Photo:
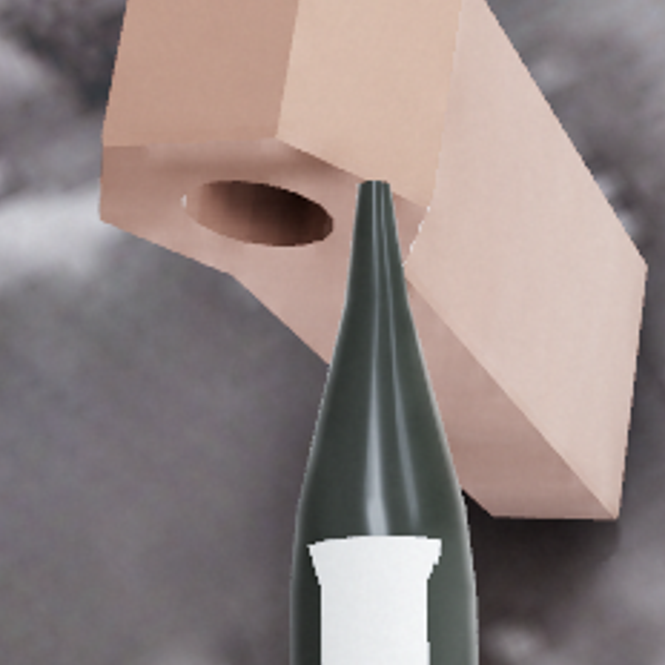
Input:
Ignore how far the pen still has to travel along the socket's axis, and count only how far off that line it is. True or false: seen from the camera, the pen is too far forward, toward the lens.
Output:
True

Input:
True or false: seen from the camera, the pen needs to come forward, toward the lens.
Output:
False

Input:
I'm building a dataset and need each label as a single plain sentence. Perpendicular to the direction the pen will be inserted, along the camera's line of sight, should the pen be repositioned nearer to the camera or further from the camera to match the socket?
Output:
It should be repositioned further from the camera.

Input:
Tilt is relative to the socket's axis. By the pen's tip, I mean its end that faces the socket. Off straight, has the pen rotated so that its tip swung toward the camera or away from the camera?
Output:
Toward the camera

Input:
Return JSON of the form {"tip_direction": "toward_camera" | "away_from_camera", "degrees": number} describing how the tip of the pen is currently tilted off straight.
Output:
{"tip_direction": "toward_camera", "degrees": 5}

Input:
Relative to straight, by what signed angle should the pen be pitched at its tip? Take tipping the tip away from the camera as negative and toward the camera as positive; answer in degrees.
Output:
-5°

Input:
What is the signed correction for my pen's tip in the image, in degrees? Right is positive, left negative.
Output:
10°

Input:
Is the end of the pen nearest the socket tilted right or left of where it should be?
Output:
left

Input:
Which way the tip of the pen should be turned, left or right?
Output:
It should be turned to the right.

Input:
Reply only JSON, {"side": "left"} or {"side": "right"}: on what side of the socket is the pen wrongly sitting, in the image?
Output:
{"side": "right"}

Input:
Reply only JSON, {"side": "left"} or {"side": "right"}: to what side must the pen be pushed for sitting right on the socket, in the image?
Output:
{"side": "left"}

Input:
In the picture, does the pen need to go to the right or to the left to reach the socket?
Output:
It needs to go to the left.
